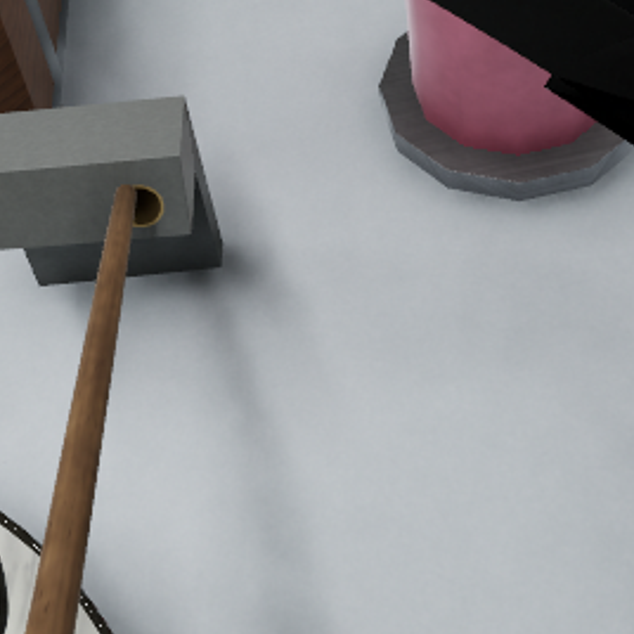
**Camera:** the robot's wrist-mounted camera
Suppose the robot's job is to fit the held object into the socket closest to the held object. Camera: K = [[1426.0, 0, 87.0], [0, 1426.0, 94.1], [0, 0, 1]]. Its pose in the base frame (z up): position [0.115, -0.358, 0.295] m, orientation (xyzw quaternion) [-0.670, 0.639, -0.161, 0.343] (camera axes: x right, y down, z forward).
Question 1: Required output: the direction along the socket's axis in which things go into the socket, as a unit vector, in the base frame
[0.93, 0.11, -0.36]
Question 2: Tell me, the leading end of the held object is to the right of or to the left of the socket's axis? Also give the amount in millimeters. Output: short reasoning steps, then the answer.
Leading end at [126, 192], socket at [139, 206]
Gap along the axis ≈ 1.2 mm
Pushed straight in, it lands at [126, 189]
Its miss has a component of 15.0 px left
Scale that way ≈ 4.99 px/mm
Offset = 15.0 / 4.99 = 3.0 mm
Answer: Left, 3.0 mm
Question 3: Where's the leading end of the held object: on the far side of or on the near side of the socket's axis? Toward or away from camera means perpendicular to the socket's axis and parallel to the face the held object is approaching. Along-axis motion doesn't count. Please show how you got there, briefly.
Leading end at [126, 192], socket at [139, 206]
Gap along the axis ≈ 1.2 mm
Pushed straight in, it lands at [126, 189]
Its miss has a component of 15.5 px to the near side
Scale that way ≈ 4.28 px/mm
Offset = 15.5 / 4.28 = 3.6 mm
Answer: Near side
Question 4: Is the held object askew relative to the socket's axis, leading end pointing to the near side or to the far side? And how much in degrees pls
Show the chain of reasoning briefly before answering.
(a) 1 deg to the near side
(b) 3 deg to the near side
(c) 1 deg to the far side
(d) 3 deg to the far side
If it were straight, the held object would be seen about 31° from end-on
It's seen about 28° from end-on
Its back end leans 31 - 28 = 3° to the near side, so its leading end points to the far side
Answer: d
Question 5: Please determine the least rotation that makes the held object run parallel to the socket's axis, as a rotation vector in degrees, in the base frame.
[0, -3, 0]
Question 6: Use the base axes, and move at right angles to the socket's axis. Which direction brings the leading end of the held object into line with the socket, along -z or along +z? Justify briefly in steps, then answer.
Move right ≈ 3.0 mm, along [0.01, -0.96, -0.28]
Move to the far side ≈ 3.6 mm, along [-0.38, 0.26, -0.89]
z: 3.0 × -0.28 + 3.6 × -0.89 = -4.0 mm
Answer: -z
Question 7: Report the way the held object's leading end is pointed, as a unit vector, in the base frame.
[0.91, 0.11, -0.40]
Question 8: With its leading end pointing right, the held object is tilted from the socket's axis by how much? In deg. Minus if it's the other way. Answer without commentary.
1
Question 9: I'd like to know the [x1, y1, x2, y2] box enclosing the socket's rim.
[118, 187, 161, 224]
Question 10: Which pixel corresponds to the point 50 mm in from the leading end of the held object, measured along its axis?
[102, 330]
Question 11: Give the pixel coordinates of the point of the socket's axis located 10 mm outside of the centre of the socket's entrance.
[136, 232]
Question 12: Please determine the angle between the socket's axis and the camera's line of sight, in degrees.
31 deg
